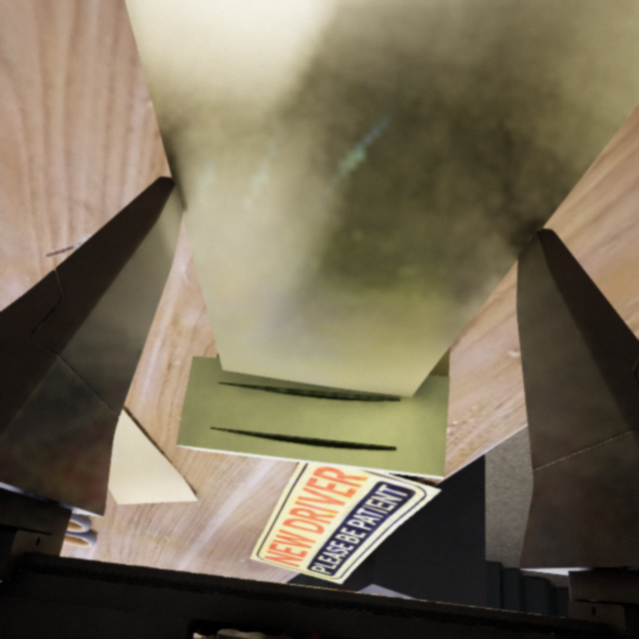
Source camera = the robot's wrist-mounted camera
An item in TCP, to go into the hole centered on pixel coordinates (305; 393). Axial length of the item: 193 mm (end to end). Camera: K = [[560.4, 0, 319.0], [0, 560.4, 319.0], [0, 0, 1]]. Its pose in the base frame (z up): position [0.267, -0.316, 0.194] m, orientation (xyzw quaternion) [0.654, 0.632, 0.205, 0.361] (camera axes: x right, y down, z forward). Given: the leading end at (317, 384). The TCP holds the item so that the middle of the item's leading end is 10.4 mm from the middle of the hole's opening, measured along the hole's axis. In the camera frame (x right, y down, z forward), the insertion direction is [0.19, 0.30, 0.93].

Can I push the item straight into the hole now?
No. Tilt the item's rear end 15 degrees left and 6 degrees toward the bottom of the picture, pivoting on its leading end. Shift the item 0.007 m left and 0.002 m toward the bottom of the picture. Then slide it straight in.

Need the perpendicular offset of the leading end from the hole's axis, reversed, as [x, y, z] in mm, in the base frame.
[1.2, -6.9, 2.5]

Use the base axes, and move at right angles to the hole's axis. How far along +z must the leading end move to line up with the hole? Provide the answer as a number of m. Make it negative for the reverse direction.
0.002

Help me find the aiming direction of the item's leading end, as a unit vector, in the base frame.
[0.93, -0.24, -0.28]
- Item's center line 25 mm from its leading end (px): (321, 364)
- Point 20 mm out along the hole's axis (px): (295, 384)
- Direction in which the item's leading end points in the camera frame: [-0.07, 0.41, 0.91]
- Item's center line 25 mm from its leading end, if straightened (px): (304, 371)
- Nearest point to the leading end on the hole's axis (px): (300, 389)
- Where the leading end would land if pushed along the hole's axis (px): (321, 388)
